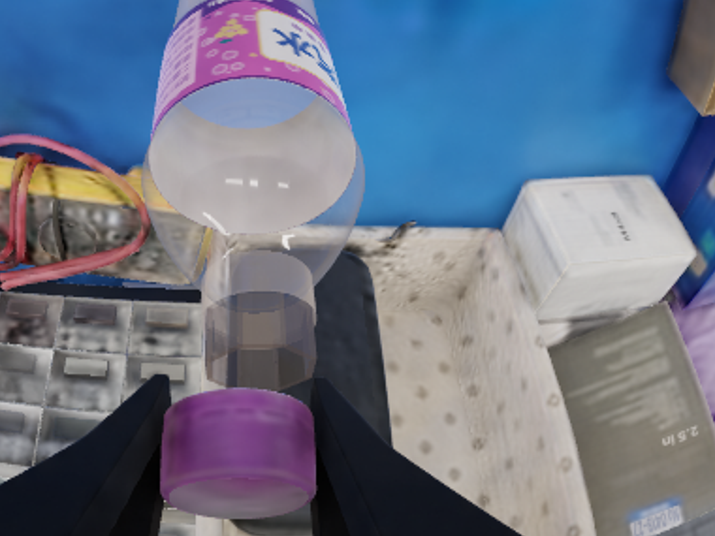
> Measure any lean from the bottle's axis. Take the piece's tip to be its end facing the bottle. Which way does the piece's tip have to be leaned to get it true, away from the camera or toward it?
Toward
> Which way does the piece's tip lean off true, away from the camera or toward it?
Away
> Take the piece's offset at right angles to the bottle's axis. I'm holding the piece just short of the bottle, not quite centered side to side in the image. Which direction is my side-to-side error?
Leftward.
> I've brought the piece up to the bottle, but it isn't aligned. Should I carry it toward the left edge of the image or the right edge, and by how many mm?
The right edge, 4.7 mm
